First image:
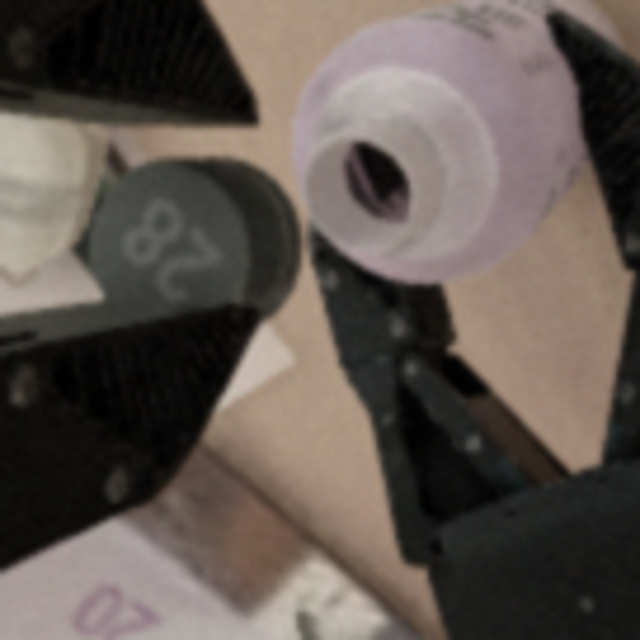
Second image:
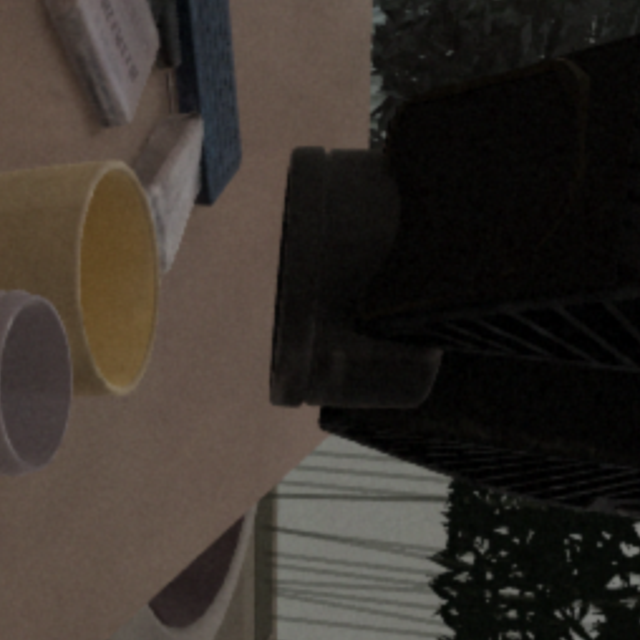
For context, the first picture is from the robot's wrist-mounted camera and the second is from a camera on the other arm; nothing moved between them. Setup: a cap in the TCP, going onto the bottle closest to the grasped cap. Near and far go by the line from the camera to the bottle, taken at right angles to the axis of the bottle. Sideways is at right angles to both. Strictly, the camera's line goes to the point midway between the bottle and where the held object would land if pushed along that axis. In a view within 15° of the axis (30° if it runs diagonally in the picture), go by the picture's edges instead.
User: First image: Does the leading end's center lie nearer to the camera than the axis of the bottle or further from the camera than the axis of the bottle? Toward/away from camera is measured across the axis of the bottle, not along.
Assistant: Further
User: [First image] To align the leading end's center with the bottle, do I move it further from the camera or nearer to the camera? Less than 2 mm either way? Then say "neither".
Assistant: Nearer
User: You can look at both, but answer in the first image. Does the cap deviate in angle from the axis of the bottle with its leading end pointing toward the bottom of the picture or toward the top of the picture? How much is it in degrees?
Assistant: 13.4° down
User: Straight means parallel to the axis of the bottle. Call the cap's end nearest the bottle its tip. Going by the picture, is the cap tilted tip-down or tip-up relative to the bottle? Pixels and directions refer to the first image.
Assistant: tip-down
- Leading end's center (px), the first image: (224, 245)
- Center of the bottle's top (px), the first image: (359, 195)
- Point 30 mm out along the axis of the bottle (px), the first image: (297, 236)
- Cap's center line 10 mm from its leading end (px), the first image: (192, 247)
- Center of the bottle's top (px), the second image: (37, 384)
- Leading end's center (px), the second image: (279, 279)
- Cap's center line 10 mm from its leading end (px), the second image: (367, 281)
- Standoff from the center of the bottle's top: 30.9 mm
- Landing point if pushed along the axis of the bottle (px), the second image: (49, 289)
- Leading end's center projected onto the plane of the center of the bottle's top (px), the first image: (297, 202)
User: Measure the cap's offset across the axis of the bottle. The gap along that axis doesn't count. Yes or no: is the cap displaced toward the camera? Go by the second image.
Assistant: No
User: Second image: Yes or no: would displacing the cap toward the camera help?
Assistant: Yes
